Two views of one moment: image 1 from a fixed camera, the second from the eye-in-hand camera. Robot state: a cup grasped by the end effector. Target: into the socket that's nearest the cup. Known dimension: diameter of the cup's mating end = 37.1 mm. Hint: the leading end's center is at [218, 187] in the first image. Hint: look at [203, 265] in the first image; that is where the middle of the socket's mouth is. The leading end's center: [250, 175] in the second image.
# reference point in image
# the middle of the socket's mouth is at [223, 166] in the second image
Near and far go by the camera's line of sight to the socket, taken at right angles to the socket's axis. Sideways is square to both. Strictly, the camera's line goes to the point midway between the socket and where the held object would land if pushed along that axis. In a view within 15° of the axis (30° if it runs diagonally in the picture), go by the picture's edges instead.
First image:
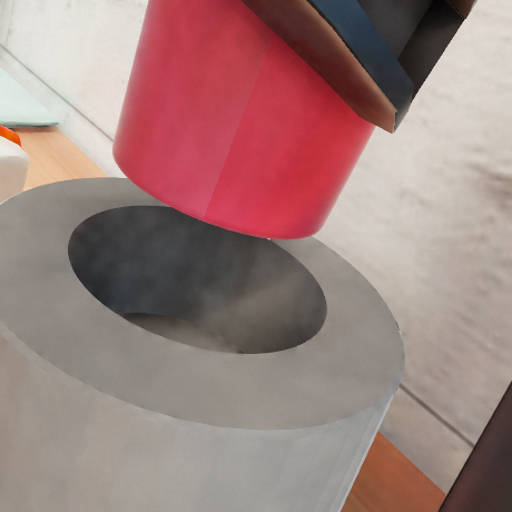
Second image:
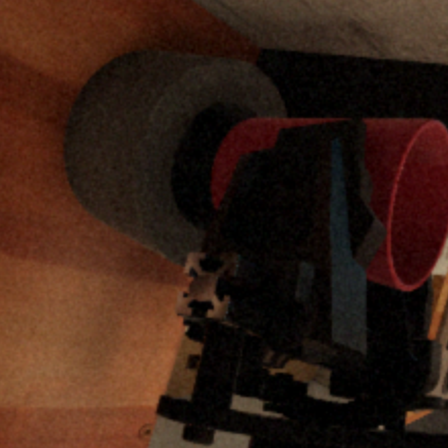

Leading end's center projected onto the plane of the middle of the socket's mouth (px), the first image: [195, 259]
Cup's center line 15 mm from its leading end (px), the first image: [253, 96]

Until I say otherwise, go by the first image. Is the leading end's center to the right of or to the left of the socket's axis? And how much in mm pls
1.5 mm left

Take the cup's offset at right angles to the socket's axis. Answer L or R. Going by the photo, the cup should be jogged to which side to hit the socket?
R

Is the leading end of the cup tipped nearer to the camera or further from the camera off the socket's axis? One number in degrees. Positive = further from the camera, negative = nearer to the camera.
-2

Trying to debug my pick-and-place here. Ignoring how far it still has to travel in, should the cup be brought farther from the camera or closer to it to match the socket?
Closer
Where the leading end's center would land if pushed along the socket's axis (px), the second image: [219, 166]
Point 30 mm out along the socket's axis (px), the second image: [300, 189]

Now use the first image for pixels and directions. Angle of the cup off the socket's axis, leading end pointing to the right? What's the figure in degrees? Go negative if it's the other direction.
-3

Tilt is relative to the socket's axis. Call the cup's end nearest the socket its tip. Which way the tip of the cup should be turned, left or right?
It should be turned to the right.
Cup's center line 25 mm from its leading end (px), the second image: [322, 189]
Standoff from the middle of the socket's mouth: 12.8 mm

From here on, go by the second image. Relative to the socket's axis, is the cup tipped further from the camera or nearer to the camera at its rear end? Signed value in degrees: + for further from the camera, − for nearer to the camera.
1
